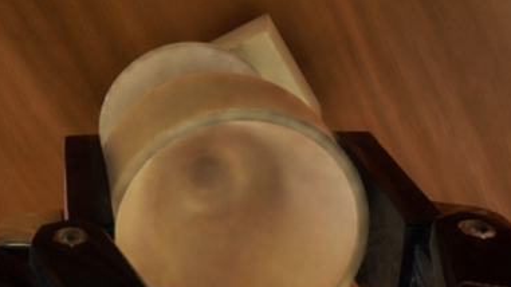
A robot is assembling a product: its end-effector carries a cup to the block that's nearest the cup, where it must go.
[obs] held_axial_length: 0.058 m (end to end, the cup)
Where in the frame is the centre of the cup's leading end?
(186, 125)
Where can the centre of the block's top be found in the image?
(241, 107)
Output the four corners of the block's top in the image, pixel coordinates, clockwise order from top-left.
(159, 84), (266, 29), (325, 130), (218, 179)
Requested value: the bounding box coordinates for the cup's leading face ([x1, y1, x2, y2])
[98, 40, 273, 205]
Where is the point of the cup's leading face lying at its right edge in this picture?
(272, 132)
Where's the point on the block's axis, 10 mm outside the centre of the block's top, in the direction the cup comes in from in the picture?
(240, 124)
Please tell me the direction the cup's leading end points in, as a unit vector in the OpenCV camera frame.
[-0.03, -0.31, 0.95]
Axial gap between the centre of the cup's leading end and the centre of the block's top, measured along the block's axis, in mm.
10.3 mm
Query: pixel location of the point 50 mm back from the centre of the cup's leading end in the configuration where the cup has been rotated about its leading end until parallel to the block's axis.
(162, 237)
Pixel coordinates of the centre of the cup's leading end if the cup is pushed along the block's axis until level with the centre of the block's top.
(189, 108)
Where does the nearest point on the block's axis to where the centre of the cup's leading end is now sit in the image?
(239, 124)
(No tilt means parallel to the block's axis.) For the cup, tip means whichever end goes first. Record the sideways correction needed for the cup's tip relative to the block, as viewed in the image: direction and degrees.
Right, 13°
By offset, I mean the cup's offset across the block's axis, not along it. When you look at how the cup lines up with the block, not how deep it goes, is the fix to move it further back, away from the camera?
No
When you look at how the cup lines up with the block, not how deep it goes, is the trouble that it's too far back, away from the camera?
Yes
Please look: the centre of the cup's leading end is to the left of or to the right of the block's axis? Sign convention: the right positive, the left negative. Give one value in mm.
-12.3
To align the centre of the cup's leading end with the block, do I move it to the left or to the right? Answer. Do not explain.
right
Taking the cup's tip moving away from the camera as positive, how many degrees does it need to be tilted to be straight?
-6°
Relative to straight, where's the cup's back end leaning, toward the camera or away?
It's leaning toward the camera.
